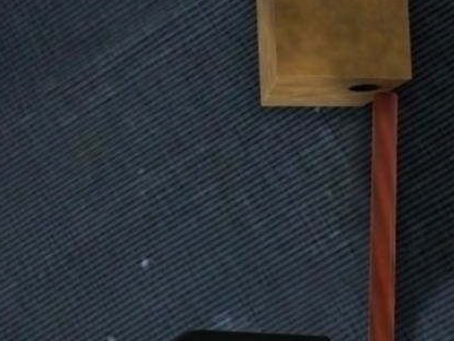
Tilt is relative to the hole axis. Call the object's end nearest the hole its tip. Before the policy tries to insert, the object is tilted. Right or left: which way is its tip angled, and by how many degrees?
Right, 4 degrees

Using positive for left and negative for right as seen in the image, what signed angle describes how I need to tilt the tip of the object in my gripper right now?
4°

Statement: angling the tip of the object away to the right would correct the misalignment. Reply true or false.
false

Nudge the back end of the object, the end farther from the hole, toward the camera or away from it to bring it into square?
Away from it

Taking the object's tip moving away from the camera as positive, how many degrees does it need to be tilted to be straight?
-5°

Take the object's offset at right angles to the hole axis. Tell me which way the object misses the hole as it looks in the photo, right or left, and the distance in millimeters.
Right, 6.9 millimeters

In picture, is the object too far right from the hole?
Yes

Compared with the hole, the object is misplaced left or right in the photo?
Right
